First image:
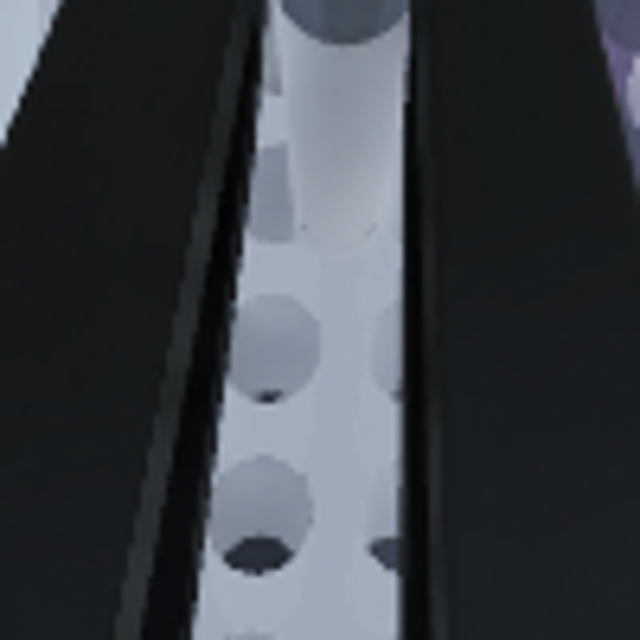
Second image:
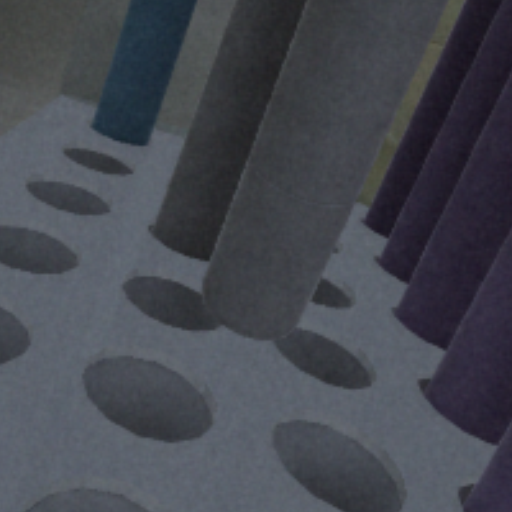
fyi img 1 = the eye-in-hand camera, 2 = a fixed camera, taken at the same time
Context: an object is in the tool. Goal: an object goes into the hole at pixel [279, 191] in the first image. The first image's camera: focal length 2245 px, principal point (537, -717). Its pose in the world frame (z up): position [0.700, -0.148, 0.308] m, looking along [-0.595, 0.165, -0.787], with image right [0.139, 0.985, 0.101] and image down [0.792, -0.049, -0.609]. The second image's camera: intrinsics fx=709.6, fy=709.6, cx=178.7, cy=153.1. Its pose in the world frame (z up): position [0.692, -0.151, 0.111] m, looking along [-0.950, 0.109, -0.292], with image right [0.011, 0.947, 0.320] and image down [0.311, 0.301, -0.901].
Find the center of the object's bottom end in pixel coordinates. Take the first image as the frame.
(339, 214)

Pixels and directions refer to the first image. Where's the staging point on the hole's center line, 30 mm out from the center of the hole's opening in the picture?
(283, 89)

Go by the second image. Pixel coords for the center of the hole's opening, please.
(175, 297)

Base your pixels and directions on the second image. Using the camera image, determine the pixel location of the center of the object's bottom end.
(246, 311)

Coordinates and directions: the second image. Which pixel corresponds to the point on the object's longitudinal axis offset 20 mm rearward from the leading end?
(337, 93)

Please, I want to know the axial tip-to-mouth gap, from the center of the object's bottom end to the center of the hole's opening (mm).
2.4 mm

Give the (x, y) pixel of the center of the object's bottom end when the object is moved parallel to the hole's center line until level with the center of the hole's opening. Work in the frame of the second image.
(236, 335)

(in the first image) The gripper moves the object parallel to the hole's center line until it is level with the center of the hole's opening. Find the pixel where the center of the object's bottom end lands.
(338, 221)

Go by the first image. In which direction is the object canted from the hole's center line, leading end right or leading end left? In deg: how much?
Right, 1°

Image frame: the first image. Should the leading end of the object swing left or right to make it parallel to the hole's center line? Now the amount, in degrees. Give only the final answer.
Left, 1°

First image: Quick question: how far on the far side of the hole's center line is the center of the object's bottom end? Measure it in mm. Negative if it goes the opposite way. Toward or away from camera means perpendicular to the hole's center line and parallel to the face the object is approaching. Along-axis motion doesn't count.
-2.5

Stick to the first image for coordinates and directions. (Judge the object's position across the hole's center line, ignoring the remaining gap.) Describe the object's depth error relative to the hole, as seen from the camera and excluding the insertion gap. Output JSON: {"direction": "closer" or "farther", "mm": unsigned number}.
{"direction": "closer", "mm": 2.5}

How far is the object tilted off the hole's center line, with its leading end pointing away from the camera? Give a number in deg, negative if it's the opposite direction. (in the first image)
8
